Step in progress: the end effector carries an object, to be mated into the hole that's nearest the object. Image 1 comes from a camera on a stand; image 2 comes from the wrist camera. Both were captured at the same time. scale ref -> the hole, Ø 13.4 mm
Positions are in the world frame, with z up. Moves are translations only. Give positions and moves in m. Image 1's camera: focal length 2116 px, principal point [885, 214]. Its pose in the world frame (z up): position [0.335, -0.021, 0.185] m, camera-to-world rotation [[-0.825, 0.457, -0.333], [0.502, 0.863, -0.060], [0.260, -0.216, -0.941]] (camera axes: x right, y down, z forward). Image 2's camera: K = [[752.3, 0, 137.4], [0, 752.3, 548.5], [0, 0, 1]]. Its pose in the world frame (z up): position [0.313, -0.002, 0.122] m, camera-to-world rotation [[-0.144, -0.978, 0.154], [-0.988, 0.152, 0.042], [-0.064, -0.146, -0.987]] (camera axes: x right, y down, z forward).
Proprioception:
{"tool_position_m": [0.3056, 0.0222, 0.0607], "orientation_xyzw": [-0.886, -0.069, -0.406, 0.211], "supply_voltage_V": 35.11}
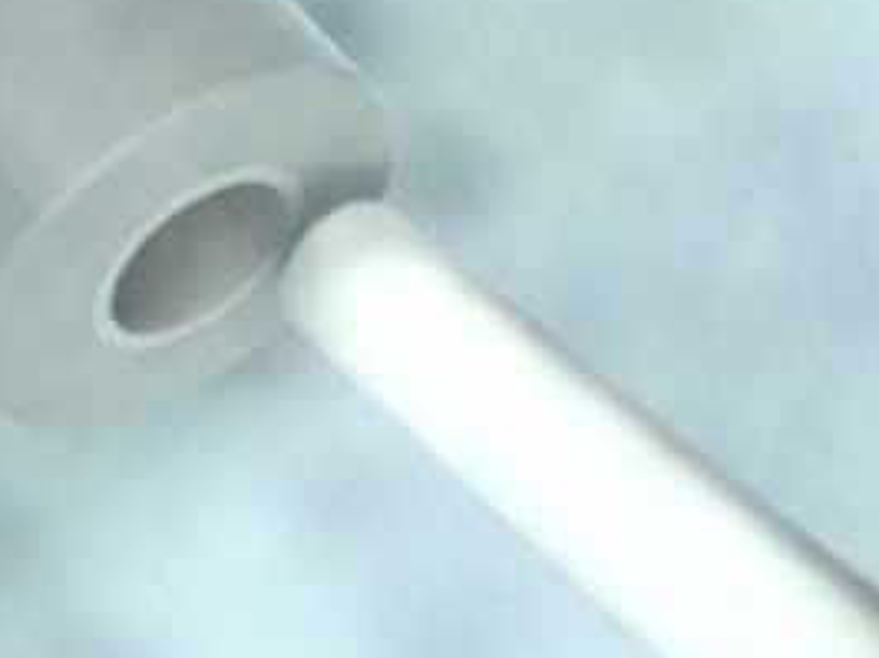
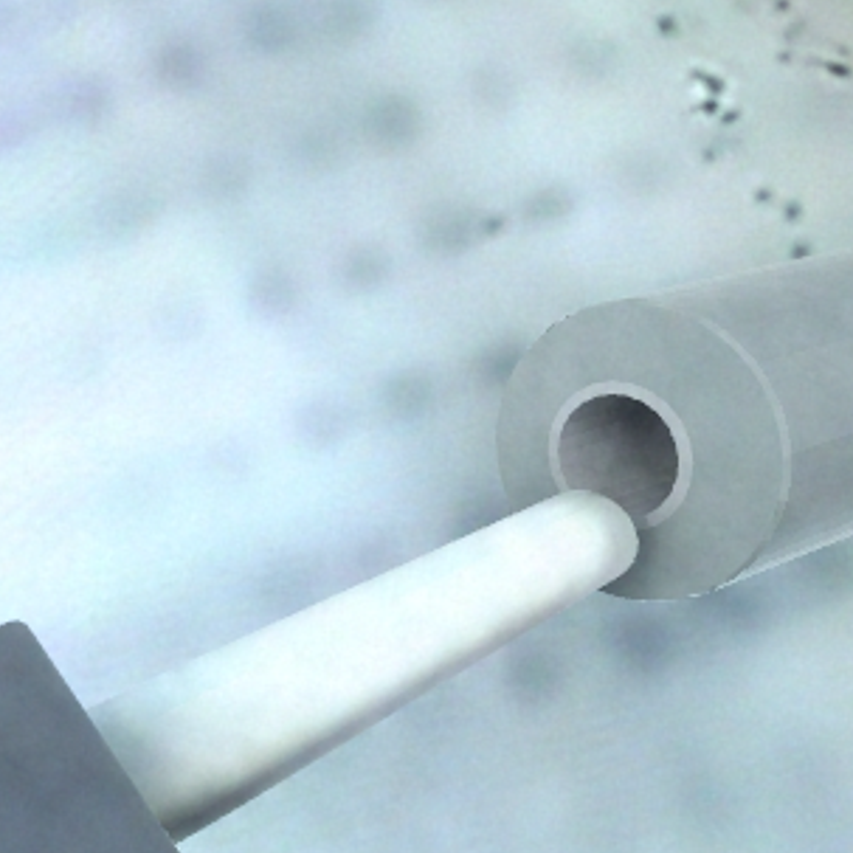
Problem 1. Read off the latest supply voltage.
35.11 V

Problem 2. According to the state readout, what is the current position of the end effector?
[0.3056, 0.0222, 0.0607]

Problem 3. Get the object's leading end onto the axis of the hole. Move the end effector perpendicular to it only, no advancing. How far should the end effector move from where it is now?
[0.0065, 0.0006, 0.0017]

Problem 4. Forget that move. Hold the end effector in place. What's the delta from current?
[0.0000, 0.0000, 0.0000]
